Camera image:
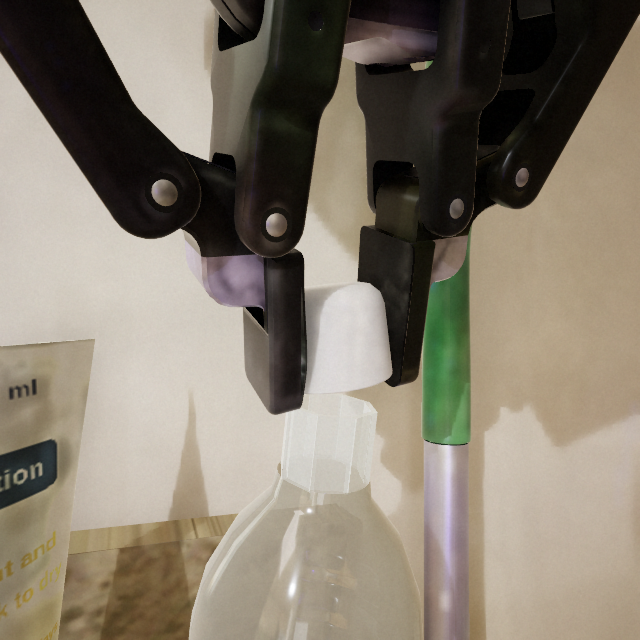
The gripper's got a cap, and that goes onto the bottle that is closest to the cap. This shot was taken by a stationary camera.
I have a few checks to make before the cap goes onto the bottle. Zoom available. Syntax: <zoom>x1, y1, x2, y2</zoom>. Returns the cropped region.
<zoom>240, 250, 440, 450</zoom>
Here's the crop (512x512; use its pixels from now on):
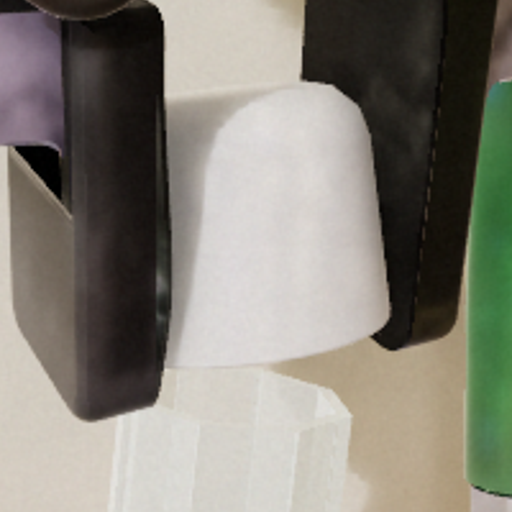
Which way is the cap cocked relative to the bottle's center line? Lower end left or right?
right
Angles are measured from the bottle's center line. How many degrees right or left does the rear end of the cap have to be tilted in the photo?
12.4° right.
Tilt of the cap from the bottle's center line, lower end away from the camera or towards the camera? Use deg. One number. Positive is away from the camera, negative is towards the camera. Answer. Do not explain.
3.0
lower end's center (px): [243, 327]
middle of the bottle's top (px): [234, 393]
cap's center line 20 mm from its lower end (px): [220, 125]
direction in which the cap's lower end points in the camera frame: [0.11, 0.99, 0.12]
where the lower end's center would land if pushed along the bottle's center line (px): [235, 392]
